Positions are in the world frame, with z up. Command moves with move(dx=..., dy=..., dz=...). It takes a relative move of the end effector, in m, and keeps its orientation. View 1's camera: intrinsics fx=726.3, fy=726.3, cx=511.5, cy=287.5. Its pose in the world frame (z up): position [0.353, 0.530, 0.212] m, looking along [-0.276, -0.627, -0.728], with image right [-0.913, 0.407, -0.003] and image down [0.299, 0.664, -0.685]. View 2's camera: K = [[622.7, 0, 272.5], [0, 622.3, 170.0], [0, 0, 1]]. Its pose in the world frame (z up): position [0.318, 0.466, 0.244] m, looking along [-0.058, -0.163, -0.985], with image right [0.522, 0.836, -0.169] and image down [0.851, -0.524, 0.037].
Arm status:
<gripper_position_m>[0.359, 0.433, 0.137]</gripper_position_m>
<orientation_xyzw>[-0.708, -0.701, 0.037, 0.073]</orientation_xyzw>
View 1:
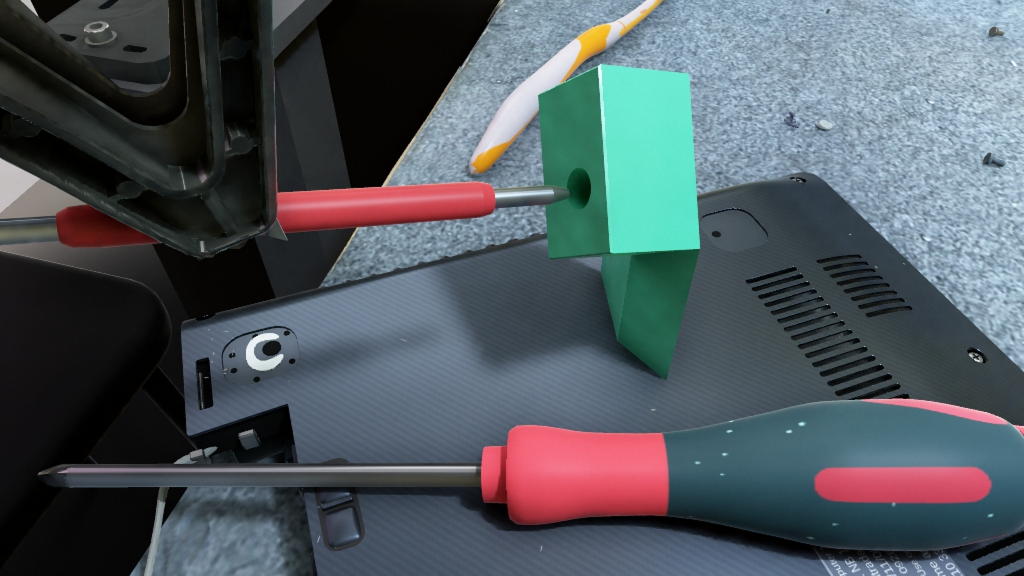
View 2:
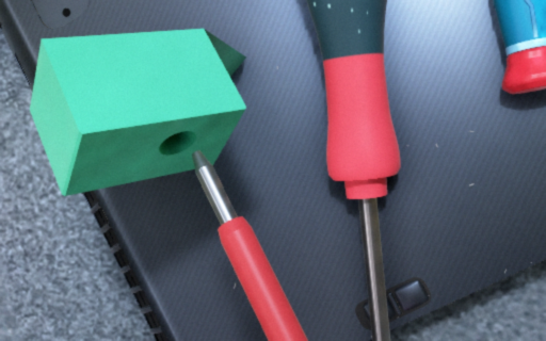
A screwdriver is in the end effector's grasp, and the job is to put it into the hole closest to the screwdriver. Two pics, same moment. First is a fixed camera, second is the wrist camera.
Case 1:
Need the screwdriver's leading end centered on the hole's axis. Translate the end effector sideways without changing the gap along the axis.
move(dx=0.000, dy=-0.003, dz=-0.001)
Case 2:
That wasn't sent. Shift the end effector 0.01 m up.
move(dx=0.000, dy=0.000, dz=0.010)
